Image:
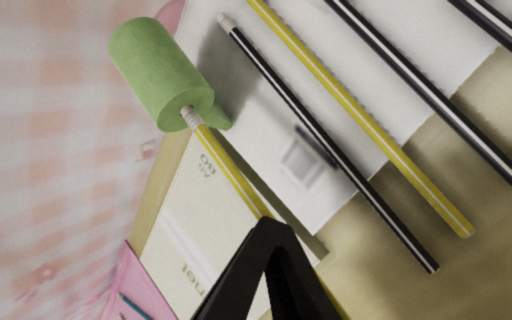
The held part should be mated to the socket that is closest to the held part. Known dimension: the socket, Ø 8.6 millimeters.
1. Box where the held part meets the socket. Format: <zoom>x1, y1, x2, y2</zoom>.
<zoom>140, 60, 240, 160</zoom>
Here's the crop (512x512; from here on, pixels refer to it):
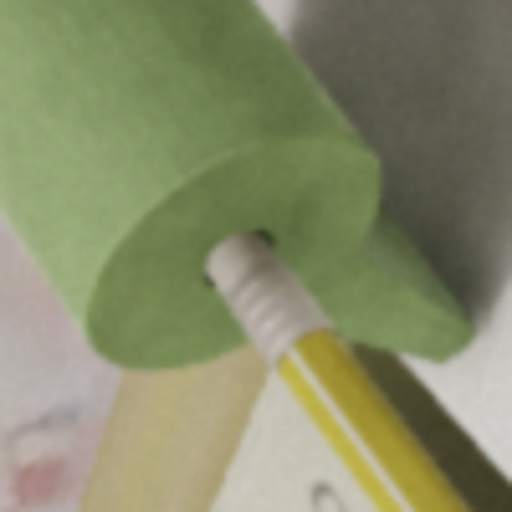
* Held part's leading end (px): [232, 252]
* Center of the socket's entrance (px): [240, 259]
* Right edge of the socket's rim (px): [274, 235]
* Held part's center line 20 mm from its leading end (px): [334, 389]
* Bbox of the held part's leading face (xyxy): [204, 227, 260, 276]
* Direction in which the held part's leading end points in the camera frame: [-0.58, -0.73, 0.36]
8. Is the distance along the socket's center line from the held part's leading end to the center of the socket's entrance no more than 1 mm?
Yes
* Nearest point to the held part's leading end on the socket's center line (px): [241, 261]
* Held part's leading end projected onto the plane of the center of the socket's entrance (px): [231, 250]
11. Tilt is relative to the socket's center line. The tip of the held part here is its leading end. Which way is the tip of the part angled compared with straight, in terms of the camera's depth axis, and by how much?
Away from the camera, 6°
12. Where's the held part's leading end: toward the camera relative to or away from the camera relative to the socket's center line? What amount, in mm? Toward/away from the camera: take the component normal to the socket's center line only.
2.6 mm toward
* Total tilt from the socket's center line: 6 deg
